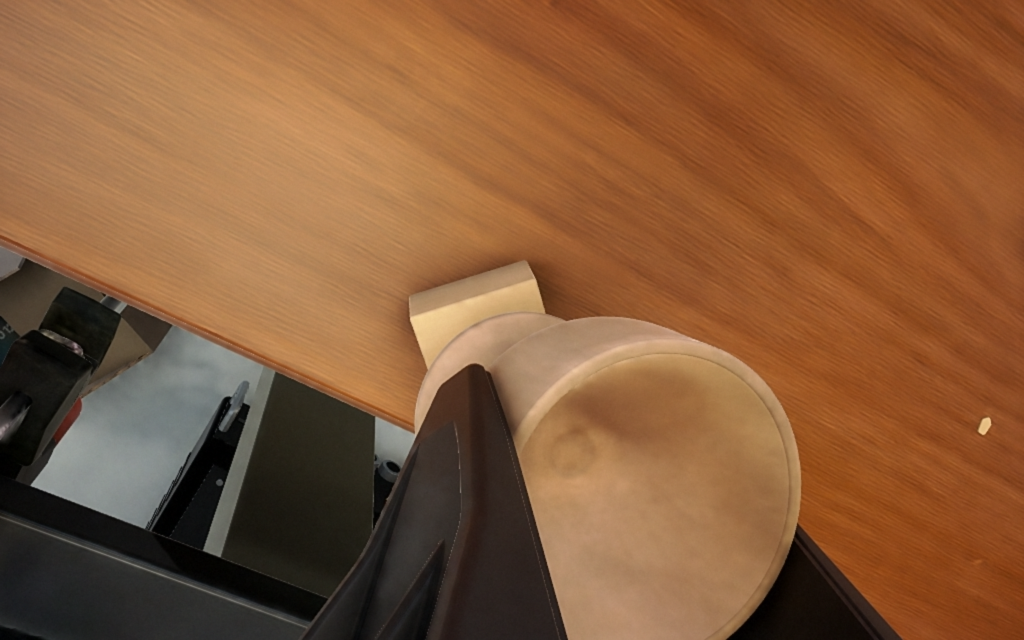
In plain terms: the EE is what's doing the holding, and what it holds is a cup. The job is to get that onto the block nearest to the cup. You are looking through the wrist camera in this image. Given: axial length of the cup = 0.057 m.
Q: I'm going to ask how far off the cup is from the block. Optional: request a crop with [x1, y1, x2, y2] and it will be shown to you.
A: [100, 20, 720, 640]
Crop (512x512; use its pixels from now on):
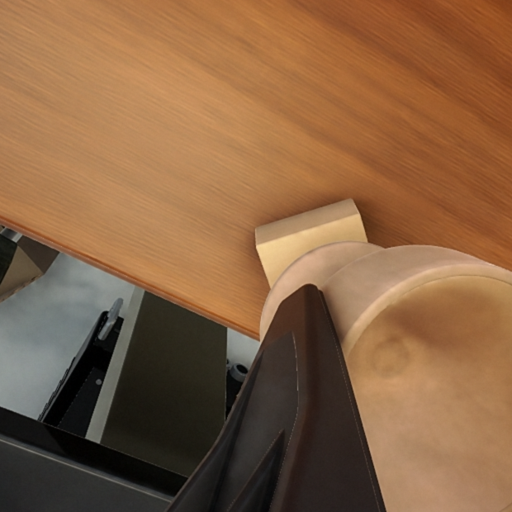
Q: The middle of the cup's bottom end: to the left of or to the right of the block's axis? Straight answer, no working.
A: right
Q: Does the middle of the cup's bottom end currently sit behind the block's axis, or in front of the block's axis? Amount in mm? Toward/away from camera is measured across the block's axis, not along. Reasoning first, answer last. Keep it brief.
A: Leading end at [343, 325], block at [322, 276]
Gap along the axis ≈ 25.5 mm
Pushed straight on, it lands at [331, 282]
Its miss has a component of 8.1 px away from the viewer
Scale that way ≈ 3.33 px/mm
Offset = 8.1 / 3.33 = 2.4 mm
=> behind, 2.4 mm
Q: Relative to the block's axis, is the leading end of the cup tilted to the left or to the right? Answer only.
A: left
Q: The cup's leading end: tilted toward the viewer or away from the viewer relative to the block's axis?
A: away
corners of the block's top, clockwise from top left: [254, 245], [360, 212], [386, 305], [286, 337]
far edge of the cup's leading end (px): [368, 401]
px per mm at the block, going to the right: 3.7
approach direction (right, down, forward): [-0.13, -0.36, 0.92]
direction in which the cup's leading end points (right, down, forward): [-0.32, -0.12, 0.94]
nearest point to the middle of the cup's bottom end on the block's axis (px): [334, 319]
